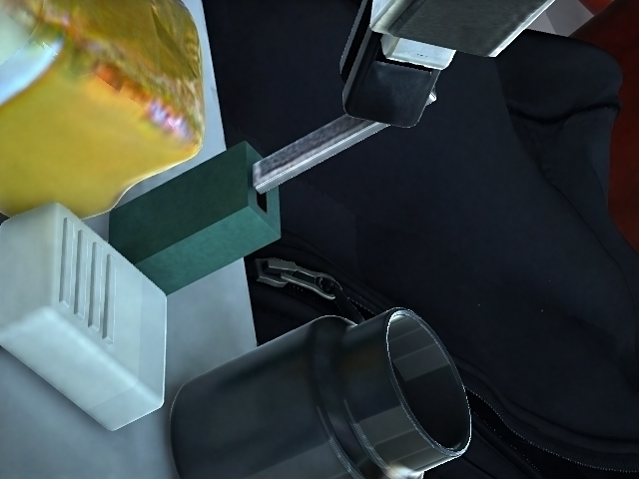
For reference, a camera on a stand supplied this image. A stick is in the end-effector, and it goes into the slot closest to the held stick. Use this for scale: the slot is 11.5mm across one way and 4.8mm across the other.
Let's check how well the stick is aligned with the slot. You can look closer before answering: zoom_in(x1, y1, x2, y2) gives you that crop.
zoom_in(190, 110, 360, 280)
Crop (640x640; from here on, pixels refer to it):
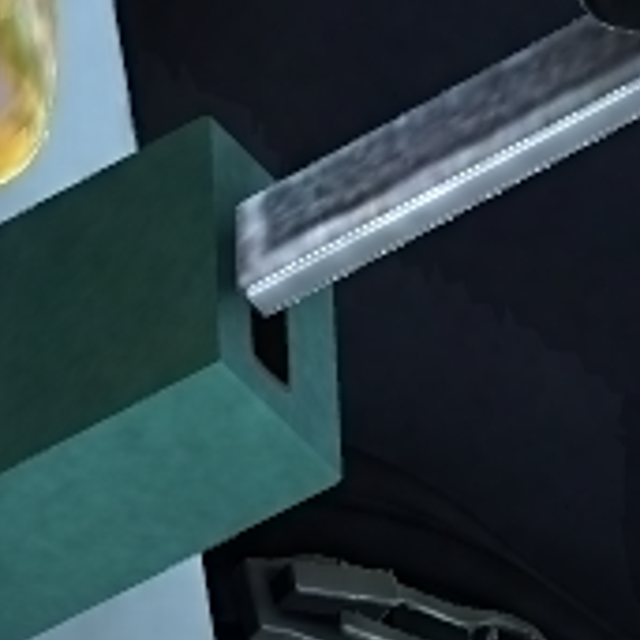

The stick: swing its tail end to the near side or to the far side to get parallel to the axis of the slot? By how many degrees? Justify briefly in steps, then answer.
Leading end at [246, 263]
30 mm back along its center line: [581, 83]
If it were straight, that would be at [577, 91]
The difference has a component of 8.0 px to the far side
At about 4.8 px/mm, that's 8.0 / 4.8 = 1.7 mm
Its tail end leans asin(1.7 / 30) = 3° that way, so its leading end points to the near side
Answer: near side, 3°

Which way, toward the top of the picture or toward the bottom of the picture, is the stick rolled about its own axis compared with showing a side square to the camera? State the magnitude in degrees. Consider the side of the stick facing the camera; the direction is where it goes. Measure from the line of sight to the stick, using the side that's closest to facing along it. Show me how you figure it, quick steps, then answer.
Across its leading end, its midline runs from [231, 247] to [260, 280]
Square to the camera, that would run from [233, 241] to [258, 286]
So it's rolled about 35° toward the bottom of the picture
Answer: down, 35°

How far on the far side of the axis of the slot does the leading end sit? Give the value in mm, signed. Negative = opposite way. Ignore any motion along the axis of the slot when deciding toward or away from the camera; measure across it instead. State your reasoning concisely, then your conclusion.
Leading end at [246, 263], slot at [268, 318]
Gap along the axis ≈ 1.2 mm
Pushed straight in, it lands at [232, 270]
Its miss has a component of 10.1 px to the near side
Scale that way ≈ 5.26 px/mm
Offset = 10.1 / 5.26 = 1.9 mm
Answer: -1.9

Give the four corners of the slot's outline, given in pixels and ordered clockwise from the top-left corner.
[248, 246], [284, 281], [289, 390], [252, 355]

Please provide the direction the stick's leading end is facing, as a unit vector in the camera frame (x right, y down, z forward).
[-0.84, 0.44, 0.33]

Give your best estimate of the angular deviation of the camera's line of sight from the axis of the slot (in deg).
67°
